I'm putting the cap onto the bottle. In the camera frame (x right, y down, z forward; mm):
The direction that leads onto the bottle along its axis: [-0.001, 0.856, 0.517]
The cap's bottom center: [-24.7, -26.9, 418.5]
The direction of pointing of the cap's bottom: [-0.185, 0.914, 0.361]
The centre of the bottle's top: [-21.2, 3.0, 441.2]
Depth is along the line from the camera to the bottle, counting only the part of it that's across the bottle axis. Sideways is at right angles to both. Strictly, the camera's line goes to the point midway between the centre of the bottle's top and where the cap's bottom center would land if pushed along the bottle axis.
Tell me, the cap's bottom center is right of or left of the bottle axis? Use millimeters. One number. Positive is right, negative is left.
-3.8
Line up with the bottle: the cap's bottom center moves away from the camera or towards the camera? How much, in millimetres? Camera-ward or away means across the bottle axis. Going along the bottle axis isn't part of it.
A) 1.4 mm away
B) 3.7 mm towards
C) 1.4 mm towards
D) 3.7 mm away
D
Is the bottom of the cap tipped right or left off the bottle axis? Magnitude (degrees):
11.2° left
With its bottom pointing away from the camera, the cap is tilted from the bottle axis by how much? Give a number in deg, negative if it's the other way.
-8.9
